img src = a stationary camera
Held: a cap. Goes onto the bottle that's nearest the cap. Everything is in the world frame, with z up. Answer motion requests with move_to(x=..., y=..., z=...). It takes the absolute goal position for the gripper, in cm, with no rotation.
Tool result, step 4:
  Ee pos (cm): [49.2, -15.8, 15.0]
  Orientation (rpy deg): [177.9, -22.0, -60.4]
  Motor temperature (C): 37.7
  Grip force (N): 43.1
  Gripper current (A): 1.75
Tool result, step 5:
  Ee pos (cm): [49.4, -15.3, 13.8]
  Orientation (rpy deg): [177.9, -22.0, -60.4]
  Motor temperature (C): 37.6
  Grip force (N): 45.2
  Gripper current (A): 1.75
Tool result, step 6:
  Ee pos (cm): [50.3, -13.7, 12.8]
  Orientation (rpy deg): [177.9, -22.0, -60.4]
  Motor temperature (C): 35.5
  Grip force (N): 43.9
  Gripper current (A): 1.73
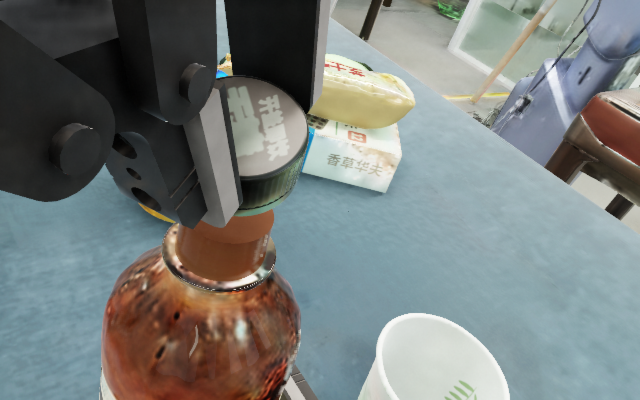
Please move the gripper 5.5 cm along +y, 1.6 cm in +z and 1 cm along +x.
move_to(x=51.3, y=-8.2, z=14.4)
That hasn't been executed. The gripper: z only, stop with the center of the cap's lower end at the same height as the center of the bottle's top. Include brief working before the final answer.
Now at [50.3, -13.7, 12.8]
Move by [0.0, 0.0, -1.6]
x: 50.3 + 0.0 = 50.3
y: -13.7 + 0.0 = -13.7
z: 12.8 - 1.6 = 11.2
Final answer: move_to(x=50.3, y=-13.7, z=11.2)
